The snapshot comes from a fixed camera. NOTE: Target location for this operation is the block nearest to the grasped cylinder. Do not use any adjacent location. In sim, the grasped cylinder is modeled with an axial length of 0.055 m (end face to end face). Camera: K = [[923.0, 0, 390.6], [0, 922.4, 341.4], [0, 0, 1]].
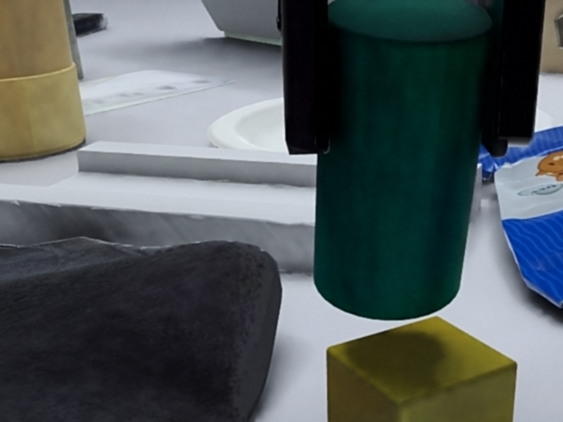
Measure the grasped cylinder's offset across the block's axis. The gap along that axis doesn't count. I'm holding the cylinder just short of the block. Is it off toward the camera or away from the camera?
It's off away from the camera.
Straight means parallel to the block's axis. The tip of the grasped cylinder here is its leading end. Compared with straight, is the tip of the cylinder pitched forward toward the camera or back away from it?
The tip is pitched back away from the camera.
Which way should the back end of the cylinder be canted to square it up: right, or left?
It should be canted left.
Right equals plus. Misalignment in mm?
-6.8 mm
